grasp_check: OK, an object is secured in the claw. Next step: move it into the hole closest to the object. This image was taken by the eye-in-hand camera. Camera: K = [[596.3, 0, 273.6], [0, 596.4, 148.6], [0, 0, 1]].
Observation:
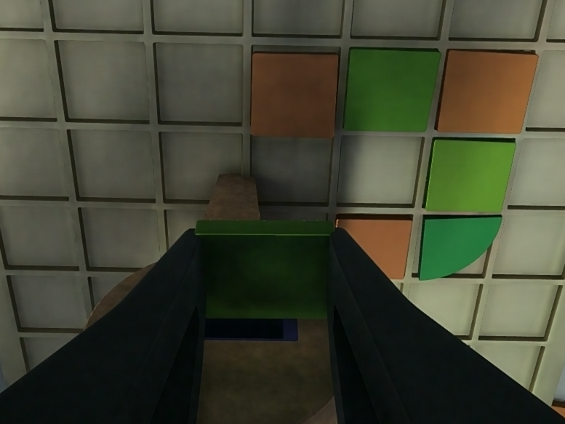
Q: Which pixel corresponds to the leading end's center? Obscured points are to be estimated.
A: [266, 311]
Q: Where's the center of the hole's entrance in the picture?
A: [218, 327]
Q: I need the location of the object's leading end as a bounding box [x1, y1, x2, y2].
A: [204, 303, 328, 319]
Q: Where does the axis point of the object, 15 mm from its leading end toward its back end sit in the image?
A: [267, 266]
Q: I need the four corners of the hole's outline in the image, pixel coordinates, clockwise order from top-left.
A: [156, 315], [283, 317], [283, 338], [151, 336]
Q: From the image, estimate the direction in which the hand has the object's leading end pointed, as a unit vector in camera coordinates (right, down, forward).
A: [-0.02, 0.77, 0.64]
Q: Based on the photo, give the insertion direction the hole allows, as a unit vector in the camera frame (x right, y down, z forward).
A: [-0.02, 0.90, 0.44]
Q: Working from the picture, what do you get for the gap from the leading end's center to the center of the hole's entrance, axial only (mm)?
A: 8
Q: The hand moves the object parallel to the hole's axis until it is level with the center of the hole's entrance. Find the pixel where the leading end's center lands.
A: [265, 340]
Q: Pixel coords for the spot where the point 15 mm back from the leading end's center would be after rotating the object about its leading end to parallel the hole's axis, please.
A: [267, 253]
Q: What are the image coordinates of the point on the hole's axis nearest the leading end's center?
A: [218, 298]
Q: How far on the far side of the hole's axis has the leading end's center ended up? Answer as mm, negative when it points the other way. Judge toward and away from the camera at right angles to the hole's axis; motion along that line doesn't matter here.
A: -4
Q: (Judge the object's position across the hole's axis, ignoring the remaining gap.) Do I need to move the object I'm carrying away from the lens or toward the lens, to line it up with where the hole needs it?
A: I need to move it away from the lens.
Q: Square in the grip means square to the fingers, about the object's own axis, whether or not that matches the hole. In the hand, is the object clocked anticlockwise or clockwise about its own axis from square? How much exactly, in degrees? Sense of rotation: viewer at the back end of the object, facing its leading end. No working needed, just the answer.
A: 0°
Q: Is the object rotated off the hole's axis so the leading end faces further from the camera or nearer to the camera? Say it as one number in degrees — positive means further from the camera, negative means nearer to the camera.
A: 13
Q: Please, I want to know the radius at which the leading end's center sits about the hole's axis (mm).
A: 11
